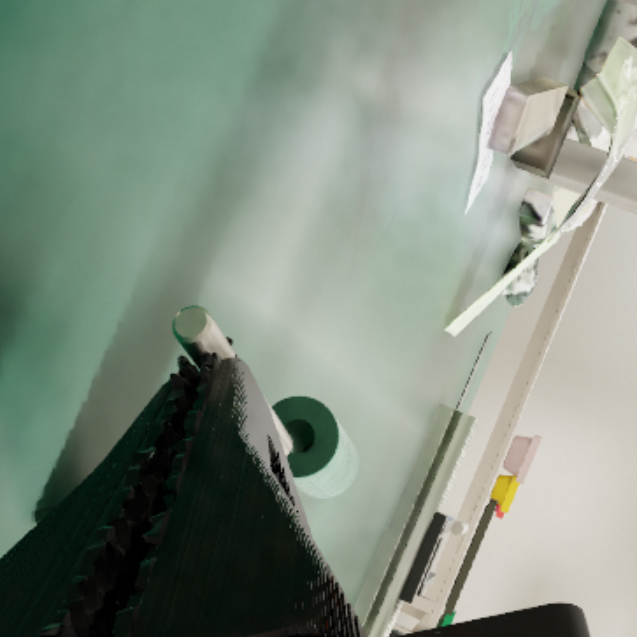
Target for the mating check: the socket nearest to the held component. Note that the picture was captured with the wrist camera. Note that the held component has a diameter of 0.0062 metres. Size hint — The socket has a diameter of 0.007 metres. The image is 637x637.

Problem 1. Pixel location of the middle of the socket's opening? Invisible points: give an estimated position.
(297, 436)

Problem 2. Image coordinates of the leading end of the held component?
(277, 445)

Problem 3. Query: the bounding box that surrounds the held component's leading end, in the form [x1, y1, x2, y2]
[262, 430, 292, 461]

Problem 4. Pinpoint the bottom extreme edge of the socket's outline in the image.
(297, 453)

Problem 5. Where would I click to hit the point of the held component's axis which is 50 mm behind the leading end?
(200, 336)

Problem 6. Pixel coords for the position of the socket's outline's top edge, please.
(297, 418)

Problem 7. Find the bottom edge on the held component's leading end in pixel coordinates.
(276, 461)

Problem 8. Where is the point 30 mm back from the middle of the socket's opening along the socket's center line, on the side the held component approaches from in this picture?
(271, 409)

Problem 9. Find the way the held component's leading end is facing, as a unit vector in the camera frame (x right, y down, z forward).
[0.22, 0.41, 0.88]

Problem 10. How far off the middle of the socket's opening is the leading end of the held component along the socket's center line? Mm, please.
Hard to tell from nearly end-on: roughly 0 to 21 mm. A side view would help.

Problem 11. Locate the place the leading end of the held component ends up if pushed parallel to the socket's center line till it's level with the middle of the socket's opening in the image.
(283, 451)

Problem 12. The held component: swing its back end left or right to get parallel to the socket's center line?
Right

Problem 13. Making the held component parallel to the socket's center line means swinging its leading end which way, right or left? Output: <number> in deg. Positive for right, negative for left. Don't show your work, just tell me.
-4

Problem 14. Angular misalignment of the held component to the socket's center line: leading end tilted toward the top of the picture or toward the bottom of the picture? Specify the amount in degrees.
Down, 11 degrees

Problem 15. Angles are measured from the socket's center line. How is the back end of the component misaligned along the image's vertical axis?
Tilted up

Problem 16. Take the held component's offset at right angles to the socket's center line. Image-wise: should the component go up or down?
Up

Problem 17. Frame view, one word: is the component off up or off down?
down
